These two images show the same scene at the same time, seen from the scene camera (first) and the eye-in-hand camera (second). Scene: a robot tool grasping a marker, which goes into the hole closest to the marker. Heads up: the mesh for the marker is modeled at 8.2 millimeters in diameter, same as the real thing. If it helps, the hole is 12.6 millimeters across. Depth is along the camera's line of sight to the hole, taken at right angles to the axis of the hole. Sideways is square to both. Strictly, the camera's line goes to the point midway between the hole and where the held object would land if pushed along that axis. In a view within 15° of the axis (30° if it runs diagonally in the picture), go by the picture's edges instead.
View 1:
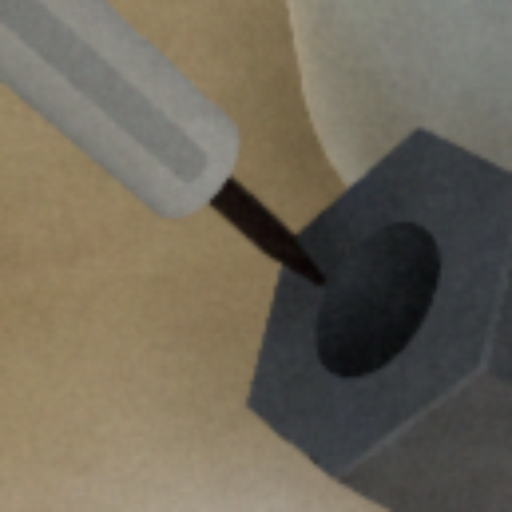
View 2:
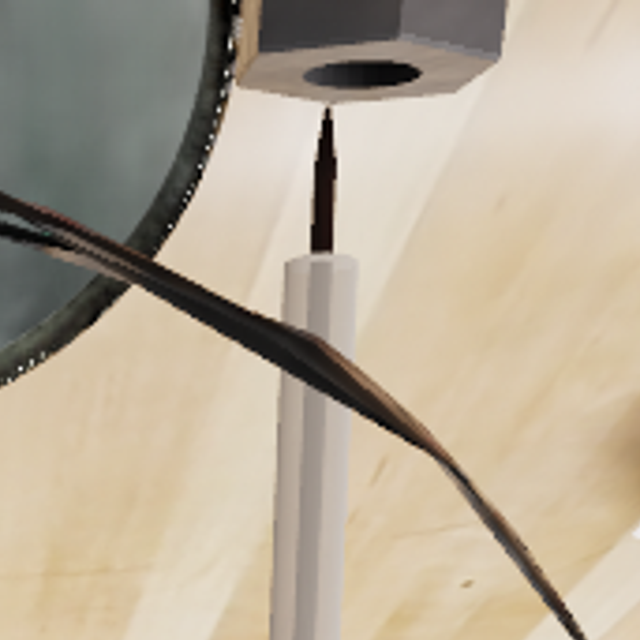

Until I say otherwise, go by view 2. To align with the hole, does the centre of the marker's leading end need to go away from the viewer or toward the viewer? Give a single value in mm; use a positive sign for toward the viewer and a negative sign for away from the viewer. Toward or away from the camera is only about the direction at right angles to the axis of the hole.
2.1
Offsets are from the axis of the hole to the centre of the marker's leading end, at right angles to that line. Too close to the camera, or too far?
Too far.
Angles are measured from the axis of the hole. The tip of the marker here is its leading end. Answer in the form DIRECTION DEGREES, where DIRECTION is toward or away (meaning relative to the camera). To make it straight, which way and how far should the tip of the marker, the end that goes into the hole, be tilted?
toward 8.5
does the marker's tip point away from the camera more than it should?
yes
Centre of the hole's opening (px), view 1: (375, 300)
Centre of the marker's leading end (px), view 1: (321, 281)
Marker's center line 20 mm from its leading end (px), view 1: (158, 134)
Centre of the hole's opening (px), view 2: (361, 75)
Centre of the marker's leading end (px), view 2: (327, 106)
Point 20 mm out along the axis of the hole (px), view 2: (342, 280)
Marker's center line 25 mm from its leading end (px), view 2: (317, 348)
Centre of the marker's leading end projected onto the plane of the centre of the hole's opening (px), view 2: (330, 80)
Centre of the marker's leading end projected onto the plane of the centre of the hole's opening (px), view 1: (343, 295)
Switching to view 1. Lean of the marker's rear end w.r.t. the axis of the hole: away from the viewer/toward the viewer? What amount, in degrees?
5.1 degrees toward
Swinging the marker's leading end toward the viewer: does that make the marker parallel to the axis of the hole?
Yes
